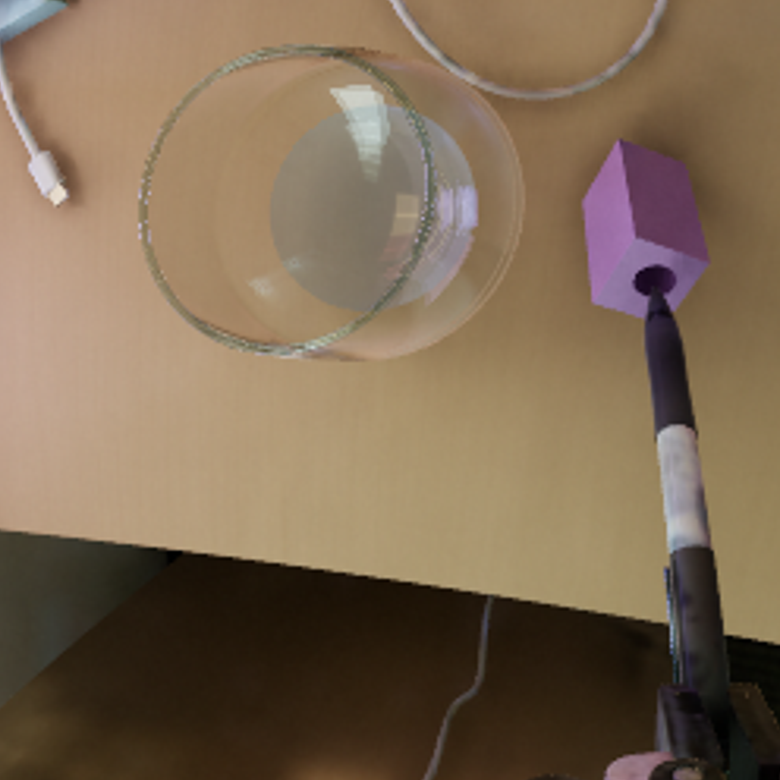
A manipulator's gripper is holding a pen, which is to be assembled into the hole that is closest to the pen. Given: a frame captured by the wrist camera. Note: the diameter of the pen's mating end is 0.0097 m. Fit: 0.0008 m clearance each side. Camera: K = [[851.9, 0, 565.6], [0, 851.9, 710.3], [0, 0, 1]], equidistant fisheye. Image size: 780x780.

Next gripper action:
Tilt the pen's tail end 2° nearer to the camera, pivoting on its leading end. Then slide it straight in.
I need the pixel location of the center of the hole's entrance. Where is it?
[654, 281]
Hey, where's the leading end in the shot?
[655, 287]
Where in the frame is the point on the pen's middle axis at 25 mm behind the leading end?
[665, 355]
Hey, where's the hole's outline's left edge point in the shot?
[633, 284]
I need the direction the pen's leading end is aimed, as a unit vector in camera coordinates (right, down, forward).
[-0.04, -0.95, 0.32]
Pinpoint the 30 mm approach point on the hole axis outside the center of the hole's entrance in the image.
[667, 359]
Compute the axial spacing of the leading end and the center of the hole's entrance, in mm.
2.2
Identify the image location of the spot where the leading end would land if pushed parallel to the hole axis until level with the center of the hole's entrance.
[654, 282]
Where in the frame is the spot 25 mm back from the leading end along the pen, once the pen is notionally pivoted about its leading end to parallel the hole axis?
[665, 352]
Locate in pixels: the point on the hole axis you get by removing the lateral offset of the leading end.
[655, 286]
